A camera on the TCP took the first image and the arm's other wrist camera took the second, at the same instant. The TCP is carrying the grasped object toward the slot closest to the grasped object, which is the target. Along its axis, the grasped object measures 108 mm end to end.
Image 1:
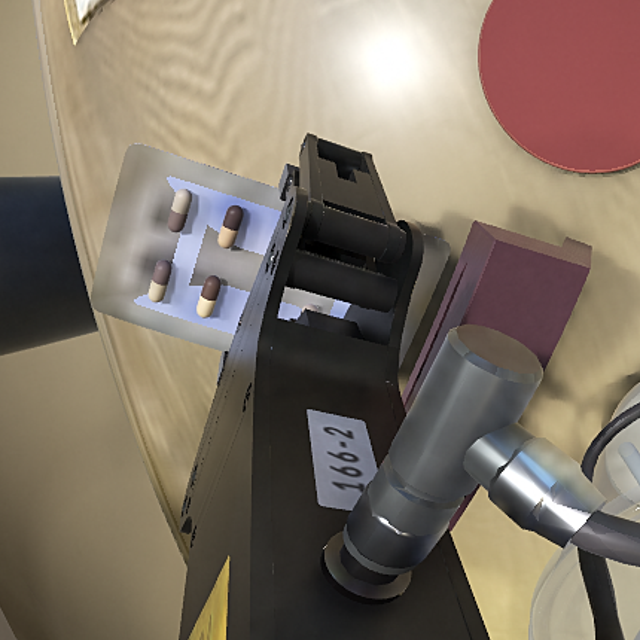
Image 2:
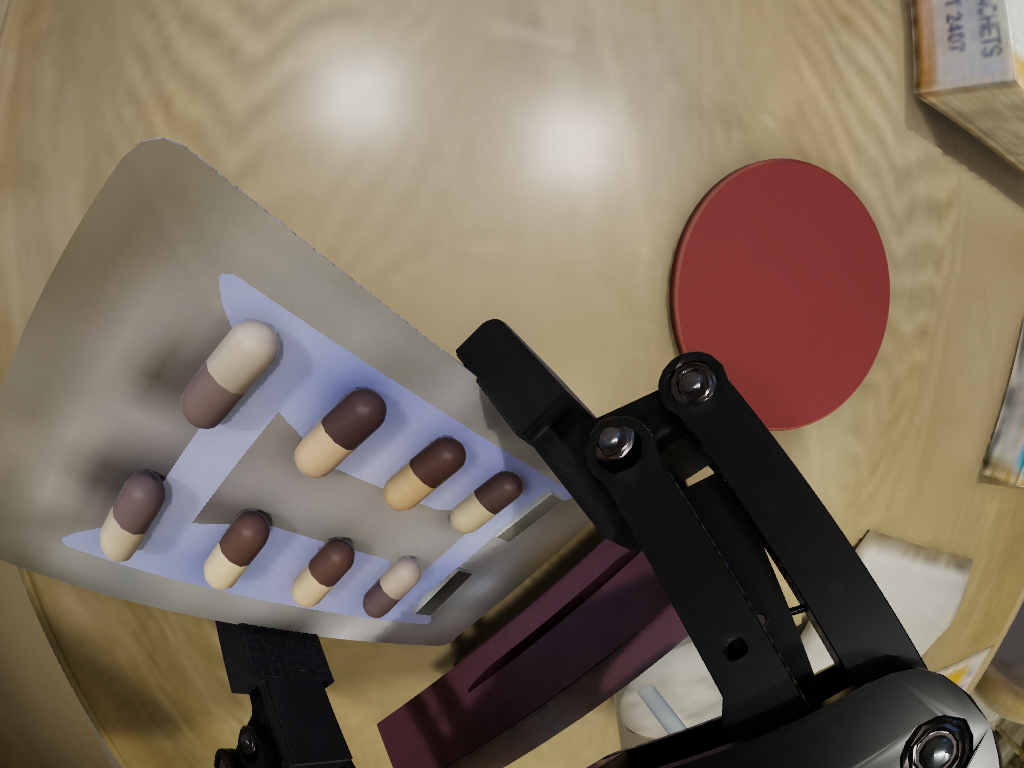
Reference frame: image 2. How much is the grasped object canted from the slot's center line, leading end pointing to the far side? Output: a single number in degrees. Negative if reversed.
+6.2
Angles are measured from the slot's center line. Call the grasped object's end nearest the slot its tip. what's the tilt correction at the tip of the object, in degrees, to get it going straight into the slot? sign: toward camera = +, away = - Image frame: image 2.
+6.2°
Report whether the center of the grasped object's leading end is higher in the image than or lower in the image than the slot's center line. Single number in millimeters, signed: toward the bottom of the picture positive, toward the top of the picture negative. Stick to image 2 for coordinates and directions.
-9.4
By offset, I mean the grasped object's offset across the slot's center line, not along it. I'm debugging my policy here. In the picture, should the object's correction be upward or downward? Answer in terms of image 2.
Downward
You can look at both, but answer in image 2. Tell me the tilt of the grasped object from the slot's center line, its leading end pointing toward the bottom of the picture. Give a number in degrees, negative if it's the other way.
-2.7
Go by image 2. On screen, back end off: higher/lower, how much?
Lower, 2.7°
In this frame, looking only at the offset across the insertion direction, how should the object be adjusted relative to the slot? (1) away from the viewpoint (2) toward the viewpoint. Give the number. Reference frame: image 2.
2
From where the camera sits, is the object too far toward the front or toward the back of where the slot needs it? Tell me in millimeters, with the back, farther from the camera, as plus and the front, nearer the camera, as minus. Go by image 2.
+7.3 mm
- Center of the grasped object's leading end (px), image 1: (420, 321)
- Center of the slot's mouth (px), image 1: (431, 345)
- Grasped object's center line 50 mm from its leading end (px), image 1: (279, 283)
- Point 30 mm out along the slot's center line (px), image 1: (343, 322)
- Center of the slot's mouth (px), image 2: (553, 621)
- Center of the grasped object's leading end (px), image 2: (532, 574)
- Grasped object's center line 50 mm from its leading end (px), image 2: (381, 534)
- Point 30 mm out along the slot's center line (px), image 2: (469, 603)
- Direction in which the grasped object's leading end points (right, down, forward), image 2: [0.51, 0.42, 0.75]
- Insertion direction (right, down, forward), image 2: [0.58, 0.46, 0.67]
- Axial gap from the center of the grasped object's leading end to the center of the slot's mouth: 2.9 mm
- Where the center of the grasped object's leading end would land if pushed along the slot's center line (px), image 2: (538, 576)
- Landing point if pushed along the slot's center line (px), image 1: (428, 323)
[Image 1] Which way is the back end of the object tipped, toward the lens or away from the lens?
Toward the lens
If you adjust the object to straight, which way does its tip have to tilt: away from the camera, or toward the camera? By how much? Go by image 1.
Toward the camera, 6.7 degrees
